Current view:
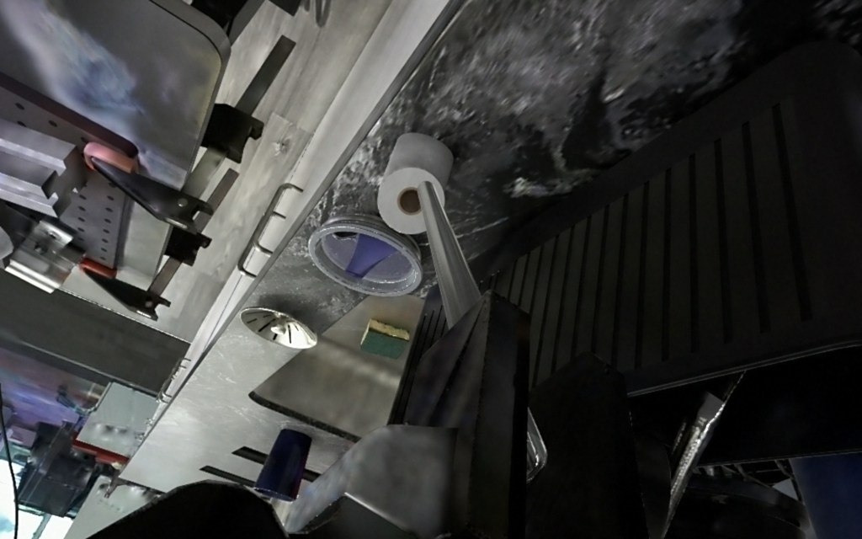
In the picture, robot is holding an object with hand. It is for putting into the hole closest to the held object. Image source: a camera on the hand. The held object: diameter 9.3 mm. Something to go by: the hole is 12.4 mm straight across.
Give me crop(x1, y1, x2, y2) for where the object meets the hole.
crop(370, 140, 470, 240)
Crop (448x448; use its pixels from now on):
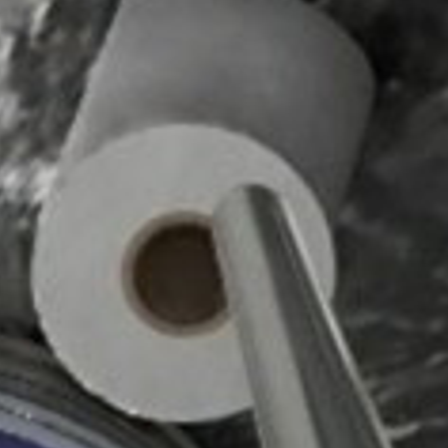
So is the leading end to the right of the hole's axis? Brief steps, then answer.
Leading end at (252, 224), hole at (185, 274)
Gap along the axis ≈ 8.8 mm
Pushed straight in, it lands at (247, 213)
Its miss has a component of 63.1 px right
Scale that way ≈ 8.48 px/mm
Offset = 63.1 / 8.48 = 7.4 mm
Answer: Yes
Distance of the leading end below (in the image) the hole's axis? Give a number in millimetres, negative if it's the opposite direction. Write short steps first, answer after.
Leading end at (252, 224), hole at (185, 274)
Gap along the axis ≈ 8.8 mm
Pushed straight in, it lands at (247, 213)
Its miss has a component of 60.6 px toward the top of the picture
Scale that way ≈ 8.4 px/mm
Offset = 60.6 / 8.4 = 7.2 mm
Answer: -7.2
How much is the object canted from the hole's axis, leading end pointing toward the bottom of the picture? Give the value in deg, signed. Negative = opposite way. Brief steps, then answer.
Leading end at (252, 224)
50 mm back along its center line: (281, 313)
If it were straight, that would be at (282, 297)
The difference has a component of 16.3 px toward the bottom of the picture
At about 10.38 px/mm, that's 16.3 / 10.38 = 1.6 mm
Its tail end leans asin(1.6 / 50) = 2° that way, so its leading end points toward the top of the picture
Answer: -2
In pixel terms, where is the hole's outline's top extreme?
(184, 222)
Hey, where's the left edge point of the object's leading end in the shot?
(211, 224)
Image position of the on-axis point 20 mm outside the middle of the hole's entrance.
(190, 303)
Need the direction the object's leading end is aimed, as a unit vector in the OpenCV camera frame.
[-0.06, -0.31, 0.95]
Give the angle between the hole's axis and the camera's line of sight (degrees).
9
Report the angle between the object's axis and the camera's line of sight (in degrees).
10
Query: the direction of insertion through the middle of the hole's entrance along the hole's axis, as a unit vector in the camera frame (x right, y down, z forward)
[-0.07, -0.28, 0.96]
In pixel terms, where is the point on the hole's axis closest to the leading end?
(187, 286)
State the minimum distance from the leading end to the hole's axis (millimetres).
10.4
